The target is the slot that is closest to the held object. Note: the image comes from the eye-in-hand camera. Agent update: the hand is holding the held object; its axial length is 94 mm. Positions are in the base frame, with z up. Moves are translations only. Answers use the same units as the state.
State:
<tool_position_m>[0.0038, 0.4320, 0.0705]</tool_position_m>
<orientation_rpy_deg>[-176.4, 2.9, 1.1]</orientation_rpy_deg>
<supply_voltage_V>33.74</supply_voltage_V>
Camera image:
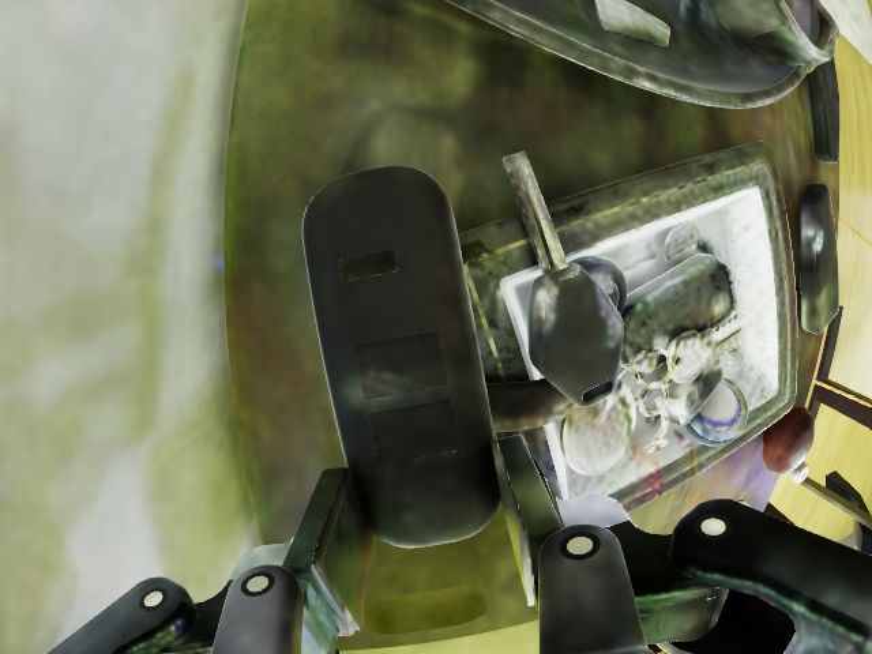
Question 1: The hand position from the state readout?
[0.0038, 0.4320, 0.0705]
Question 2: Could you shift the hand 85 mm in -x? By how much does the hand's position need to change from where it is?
[-0.0850, 0.0000, 0.0000]
